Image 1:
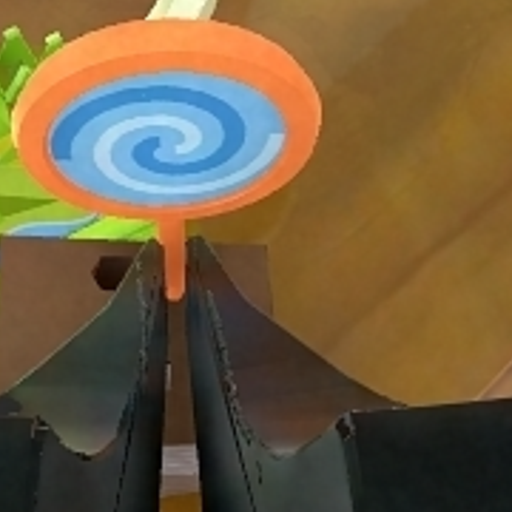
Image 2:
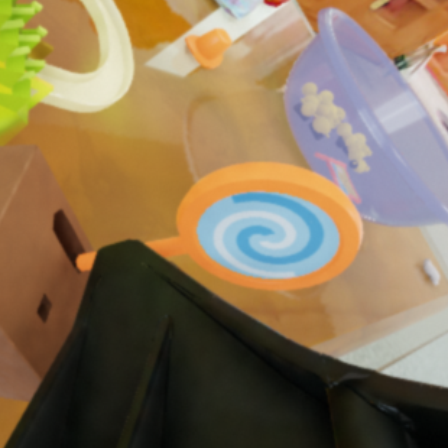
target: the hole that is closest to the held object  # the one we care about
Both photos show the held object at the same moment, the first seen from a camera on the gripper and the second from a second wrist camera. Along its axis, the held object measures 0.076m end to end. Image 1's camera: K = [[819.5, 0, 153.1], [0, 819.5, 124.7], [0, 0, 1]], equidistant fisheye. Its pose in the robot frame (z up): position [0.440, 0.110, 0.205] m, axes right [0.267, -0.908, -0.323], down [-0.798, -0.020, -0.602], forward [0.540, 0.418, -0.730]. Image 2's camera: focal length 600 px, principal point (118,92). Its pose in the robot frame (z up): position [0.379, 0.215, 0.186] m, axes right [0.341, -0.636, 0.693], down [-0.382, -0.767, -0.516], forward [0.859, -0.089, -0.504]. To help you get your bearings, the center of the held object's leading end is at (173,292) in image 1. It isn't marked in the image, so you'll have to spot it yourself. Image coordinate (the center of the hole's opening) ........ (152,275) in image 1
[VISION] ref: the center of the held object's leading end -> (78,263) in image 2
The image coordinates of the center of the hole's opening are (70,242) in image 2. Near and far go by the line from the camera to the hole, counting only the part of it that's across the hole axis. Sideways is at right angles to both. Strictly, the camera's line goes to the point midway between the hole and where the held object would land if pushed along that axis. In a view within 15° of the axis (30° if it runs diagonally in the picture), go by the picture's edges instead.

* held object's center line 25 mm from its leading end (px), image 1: (170,232)
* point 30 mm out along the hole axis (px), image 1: (182,211)
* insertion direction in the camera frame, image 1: [-0.17, 0.51, 0.84]
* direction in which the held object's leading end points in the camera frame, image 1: [0.04, 0.58, 0.81]
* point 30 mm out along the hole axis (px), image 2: (171,245)
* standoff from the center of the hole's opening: 2.7 mm
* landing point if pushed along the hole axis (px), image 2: (69,262)
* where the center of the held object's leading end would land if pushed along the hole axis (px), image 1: (170,296)

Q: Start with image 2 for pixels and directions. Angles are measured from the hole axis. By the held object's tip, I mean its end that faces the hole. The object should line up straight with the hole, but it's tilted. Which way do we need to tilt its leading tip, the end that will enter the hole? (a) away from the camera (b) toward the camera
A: b

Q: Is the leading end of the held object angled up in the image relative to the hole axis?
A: no

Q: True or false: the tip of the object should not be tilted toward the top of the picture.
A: False

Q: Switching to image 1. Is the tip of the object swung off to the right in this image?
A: Yes.
